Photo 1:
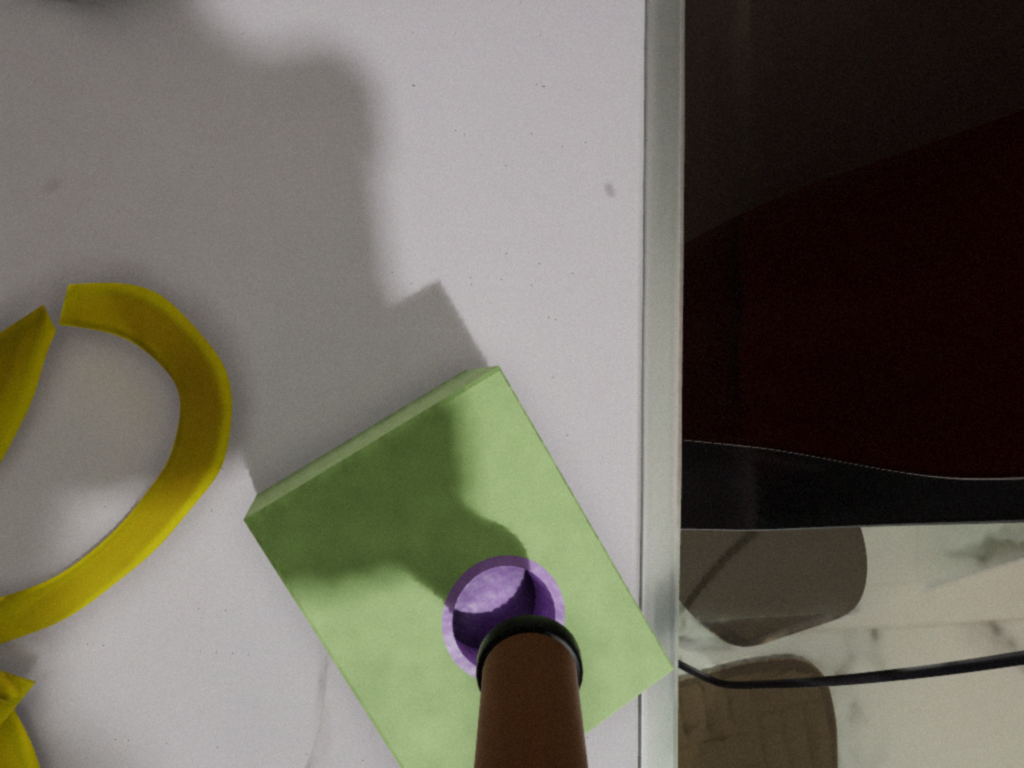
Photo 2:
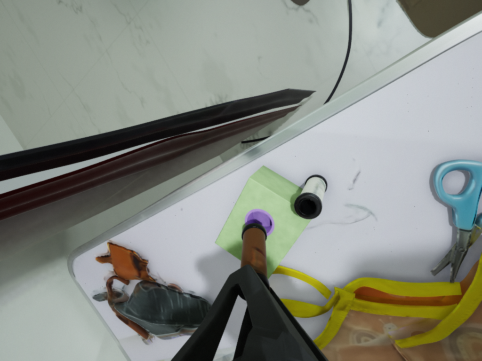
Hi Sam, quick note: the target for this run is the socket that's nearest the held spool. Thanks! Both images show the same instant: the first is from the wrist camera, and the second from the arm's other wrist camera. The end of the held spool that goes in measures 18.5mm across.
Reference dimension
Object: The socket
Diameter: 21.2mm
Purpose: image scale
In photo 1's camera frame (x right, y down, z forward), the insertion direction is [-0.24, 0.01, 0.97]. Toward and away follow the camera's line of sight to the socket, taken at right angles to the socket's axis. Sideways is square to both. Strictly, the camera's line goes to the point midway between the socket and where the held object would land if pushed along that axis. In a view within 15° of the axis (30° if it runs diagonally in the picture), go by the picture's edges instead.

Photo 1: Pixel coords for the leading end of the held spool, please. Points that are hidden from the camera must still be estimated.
[529, 660]

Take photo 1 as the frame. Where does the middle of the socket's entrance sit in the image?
[504, 619]

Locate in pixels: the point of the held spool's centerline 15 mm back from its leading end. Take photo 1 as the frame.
[531, 712]

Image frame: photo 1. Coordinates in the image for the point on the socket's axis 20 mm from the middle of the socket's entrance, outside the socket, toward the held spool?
[530, 649]

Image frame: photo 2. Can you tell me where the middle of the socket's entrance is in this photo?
[259, 223]

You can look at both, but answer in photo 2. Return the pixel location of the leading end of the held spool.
[254, 233]

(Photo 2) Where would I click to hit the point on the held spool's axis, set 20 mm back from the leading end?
[254, 250]

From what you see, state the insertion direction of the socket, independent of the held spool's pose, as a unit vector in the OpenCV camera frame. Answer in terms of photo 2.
[0.36, -0.30, 0.88]

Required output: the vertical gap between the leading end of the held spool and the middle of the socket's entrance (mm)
19.0

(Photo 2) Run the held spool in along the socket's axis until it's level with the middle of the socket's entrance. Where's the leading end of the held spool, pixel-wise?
[261, 222]

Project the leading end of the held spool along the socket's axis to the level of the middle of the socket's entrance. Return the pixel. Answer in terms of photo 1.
[504, 630]

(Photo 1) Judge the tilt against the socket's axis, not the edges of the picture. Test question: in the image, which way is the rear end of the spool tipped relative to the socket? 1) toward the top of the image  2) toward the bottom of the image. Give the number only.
2

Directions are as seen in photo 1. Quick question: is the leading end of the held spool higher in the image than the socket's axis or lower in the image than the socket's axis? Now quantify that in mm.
2.2 mm lower

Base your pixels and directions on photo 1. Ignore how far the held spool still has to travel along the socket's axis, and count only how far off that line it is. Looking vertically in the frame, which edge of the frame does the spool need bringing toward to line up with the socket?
The top edge

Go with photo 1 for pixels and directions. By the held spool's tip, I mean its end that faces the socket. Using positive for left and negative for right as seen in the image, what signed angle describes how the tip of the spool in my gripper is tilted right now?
-13°

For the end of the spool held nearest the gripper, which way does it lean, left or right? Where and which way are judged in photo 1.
left
